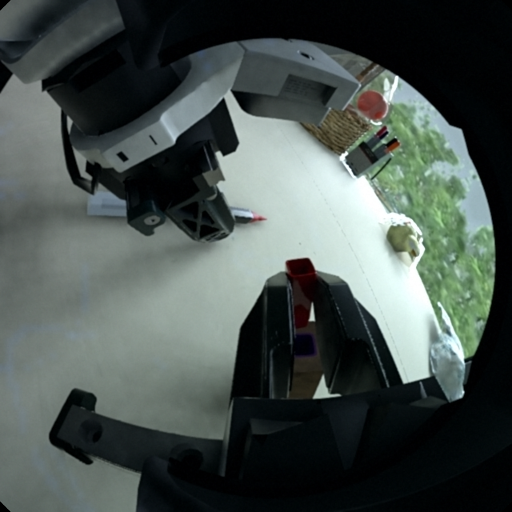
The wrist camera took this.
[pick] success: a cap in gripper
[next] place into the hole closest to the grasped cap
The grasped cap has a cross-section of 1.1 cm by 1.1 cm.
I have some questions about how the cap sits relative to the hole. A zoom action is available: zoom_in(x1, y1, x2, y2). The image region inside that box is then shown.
zoom_in(230, 270, 360, 400)
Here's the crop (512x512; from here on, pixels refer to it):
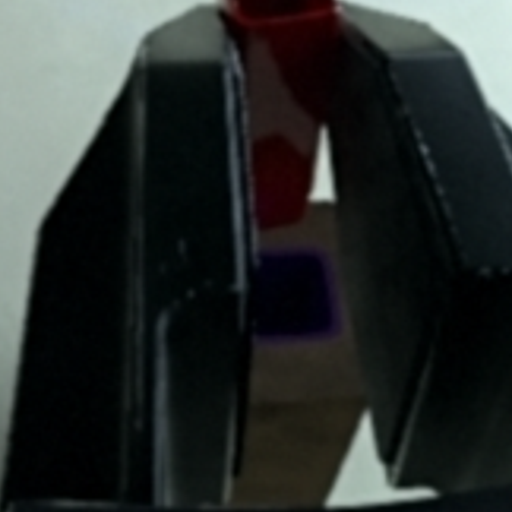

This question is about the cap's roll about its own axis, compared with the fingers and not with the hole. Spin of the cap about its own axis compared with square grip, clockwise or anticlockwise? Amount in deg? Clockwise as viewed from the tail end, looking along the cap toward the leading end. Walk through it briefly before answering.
Across its leading end, its midline runs from [220, 207] to [298, 194]
Square in the fingers, that would run from [220, 202] to [300, 199]
So it's rolled about 9° anticlockwise
Final answer: 9° anticlockwise

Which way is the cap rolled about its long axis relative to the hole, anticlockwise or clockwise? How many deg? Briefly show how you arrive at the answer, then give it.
Across its leading end, its midline runs from [220, 207] to [298, 194]
Matched to the hole, that would run from [220, 203] to [299, 198]
So it's rolled about 7° anticlockwise
Final answer: 7° anticlockwise

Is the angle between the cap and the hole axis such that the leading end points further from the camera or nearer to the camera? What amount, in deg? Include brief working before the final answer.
Leading end at [260, 200]
30 mm back along its center line: [274, 22]
If it were straight, that would be at [286, 11]
The difference has a component of 12.4 px nearer to the camera
At about 5.87 px/mm, that's 12.4 / 5.87 = 2.1 mm
Its tail end leans asin(2.1 / 30) = 4° that way, so its leading end points further from the camera
Final answer: 4° further

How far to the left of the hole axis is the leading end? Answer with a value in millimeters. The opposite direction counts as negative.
4.4

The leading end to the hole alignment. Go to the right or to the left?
right

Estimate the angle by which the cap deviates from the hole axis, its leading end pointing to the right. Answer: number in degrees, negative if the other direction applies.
2

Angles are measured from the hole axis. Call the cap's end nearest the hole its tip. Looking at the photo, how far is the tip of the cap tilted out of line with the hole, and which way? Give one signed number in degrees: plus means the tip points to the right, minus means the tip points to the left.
2°

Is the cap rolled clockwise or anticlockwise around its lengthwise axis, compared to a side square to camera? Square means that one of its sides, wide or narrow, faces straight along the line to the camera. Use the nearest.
anticlockwise

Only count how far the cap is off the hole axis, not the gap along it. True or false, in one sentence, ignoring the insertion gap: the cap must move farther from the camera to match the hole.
False, it must not move farther from the camera.

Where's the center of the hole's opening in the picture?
[279, 294]

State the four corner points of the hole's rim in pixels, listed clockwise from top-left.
[225, 256], [321, 252], [336, 332], [233, 337]

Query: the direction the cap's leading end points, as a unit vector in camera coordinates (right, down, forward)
[0.06, 0.80, 0.60]

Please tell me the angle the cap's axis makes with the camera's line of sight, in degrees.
38

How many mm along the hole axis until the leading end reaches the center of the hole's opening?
6.7 mm

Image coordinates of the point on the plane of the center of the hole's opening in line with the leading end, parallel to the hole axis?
[255, 234]

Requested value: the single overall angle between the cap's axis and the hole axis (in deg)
4
